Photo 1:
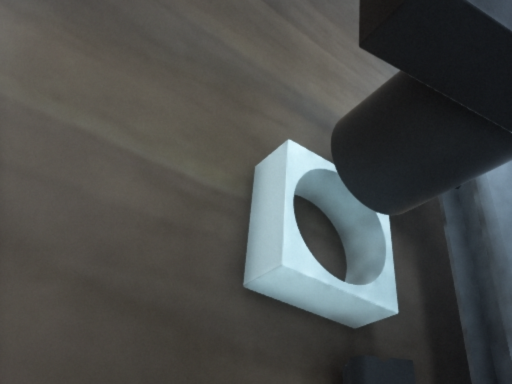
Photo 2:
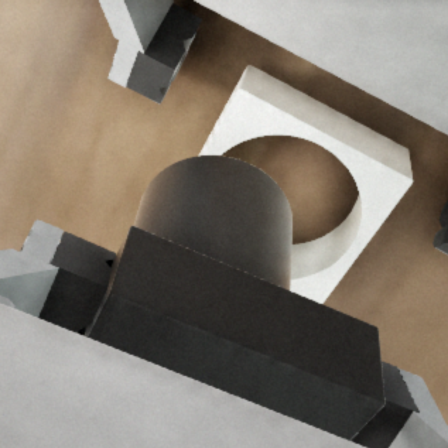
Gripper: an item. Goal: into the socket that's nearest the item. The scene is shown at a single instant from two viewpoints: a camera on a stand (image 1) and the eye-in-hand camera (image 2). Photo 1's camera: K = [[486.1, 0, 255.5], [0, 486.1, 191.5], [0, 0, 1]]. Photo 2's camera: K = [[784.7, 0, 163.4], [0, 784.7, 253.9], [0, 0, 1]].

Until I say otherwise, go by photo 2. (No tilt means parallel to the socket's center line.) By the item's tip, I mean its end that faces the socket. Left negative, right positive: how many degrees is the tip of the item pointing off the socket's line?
-5°
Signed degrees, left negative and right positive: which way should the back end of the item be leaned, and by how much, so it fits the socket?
-5°
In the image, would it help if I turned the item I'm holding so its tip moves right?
Yes
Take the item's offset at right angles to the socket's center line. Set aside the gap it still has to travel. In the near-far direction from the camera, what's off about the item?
It's too near the camera.
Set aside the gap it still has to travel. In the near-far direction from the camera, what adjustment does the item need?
Move it farther from the camera.
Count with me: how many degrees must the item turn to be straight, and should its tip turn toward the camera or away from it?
7 degrees, away from the camera.
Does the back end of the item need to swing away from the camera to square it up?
No
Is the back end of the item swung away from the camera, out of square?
Yes
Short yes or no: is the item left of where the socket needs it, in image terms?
Yes
